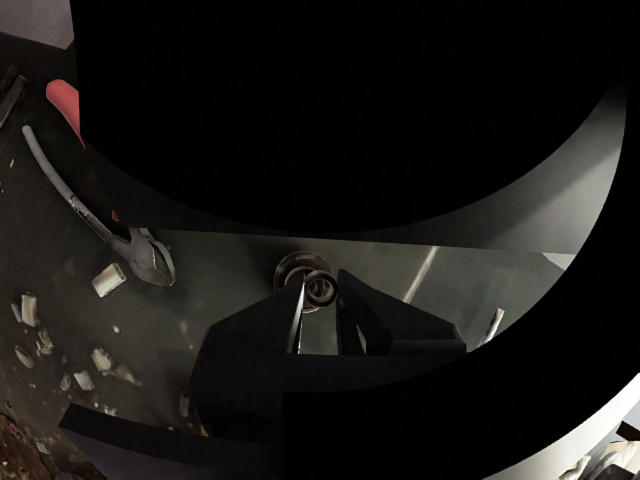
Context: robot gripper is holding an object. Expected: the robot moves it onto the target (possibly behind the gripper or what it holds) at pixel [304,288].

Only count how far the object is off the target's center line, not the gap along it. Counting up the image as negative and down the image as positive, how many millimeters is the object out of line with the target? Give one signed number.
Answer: -1.0 mm
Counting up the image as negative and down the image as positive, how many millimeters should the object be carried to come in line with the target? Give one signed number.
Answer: +1.0 mm
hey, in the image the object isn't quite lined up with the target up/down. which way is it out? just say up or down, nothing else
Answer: up
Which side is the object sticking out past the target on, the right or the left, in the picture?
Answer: right
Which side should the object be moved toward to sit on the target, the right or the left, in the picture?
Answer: left
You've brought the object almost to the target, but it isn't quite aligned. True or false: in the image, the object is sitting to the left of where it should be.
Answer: False
